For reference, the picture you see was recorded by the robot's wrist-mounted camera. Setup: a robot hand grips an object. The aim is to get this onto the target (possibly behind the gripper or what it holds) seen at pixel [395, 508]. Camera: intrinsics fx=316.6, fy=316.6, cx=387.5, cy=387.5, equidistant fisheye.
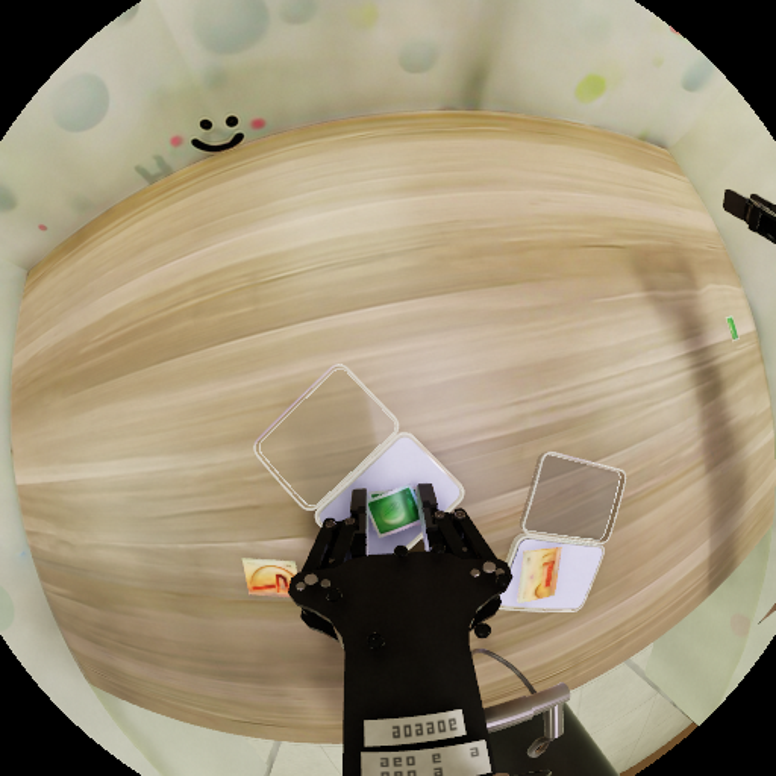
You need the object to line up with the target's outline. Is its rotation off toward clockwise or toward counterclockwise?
It's off toward counterclockwise.
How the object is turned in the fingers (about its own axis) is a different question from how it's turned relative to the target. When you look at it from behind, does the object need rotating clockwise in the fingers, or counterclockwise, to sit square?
clockwise
